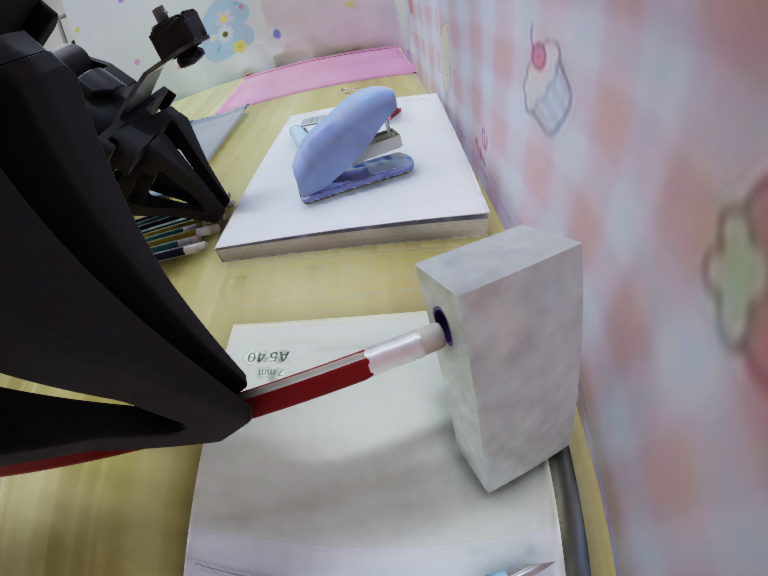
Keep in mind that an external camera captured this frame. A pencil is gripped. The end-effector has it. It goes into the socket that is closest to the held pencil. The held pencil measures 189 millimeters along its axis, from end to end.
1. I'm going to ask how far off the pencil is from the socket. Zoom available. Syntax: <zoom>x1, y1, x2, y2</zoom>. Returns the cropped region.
<zoom>310, 270, 460, 420</zoom>
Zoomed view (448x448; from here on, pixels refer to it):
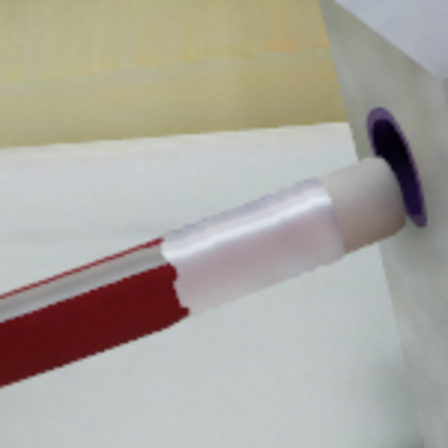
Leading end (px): (391, 189)
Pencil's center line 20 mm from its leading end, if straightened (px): (160, 284)
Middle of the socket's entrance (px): (396, 164)
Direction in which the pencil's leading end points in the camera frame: [0.93, -0.33, 0.17]
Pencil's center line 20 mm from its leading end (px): (159, 279)

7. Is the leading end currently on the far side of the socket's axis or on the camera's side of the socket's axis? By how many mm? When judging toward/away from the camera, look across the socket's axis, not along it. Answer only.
2.0 mm to the far side

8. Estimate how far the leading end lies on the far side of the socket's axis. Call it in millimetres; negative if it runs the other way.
+2.0
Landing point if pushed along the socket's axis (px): (398, 186)
